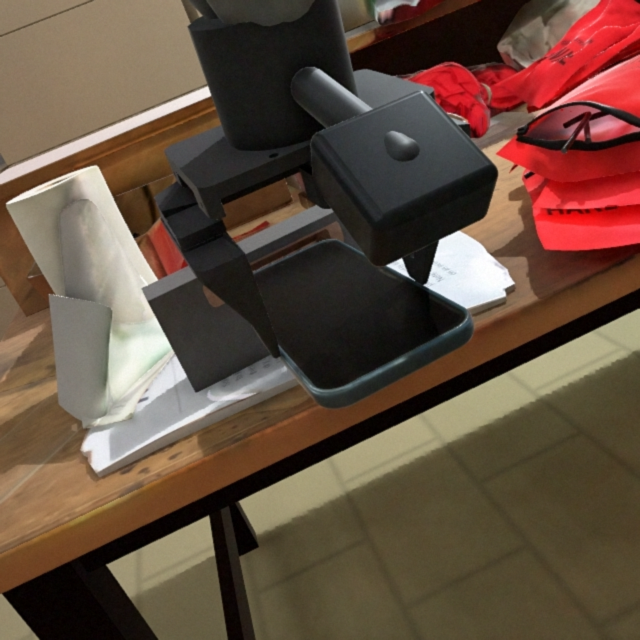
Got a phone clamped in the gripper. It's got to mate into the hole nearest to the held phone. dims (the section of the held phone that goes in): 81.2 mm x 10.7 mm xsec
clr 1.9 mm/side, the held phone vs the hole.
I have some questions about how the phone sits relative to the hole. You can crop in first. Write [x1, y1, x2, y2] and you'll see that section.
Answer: [130, 180, 480, 530]
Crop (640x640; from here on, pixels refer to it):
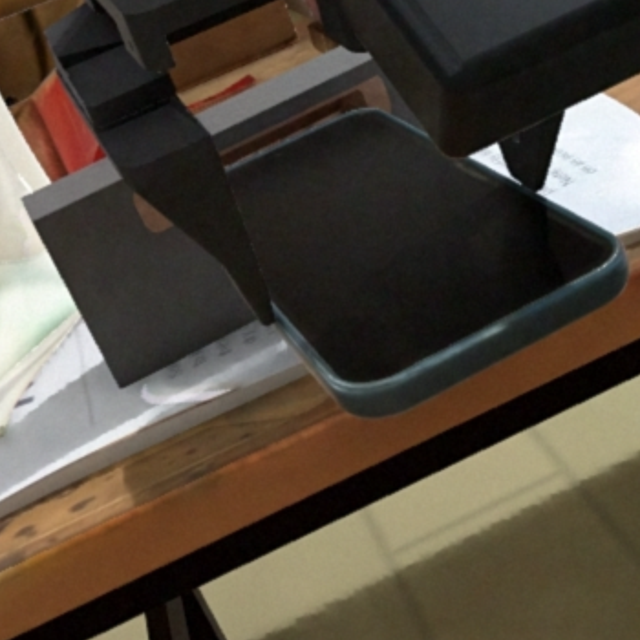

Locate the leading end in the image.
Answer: (274,158)

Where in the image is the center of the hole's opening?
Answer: (267,154)

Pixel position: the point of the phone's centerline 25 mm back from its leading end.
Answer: (297,176)

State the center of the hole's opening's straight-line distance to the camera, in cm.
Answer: 42.9 cm

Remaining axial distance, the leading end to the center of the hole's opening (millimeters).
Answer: 8.6 mm

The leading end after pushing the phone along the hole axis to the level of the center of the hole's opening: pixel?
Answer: (267,153)

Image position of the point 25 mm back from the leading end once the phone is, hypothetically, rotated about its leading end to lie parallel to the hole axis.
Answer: (297,174)

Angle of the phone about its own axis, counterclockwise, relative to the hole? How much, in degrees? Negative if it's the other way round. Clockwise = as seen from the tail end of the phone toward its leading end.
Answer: -1.1

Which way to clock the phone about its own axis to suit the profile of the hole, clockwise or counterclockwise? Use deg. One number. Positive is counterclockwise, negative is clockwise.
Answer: 1.1

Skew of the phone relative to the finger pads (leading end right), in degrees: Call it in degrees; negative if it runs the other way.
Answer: -0.3

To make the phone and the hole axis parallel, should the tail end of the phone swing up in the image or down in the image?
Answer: up

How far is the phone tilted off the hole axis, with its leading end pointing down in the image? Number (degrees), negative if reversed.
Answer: -2.2

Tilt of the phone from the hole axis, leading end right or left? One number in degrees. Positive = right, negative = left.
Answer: -0.7
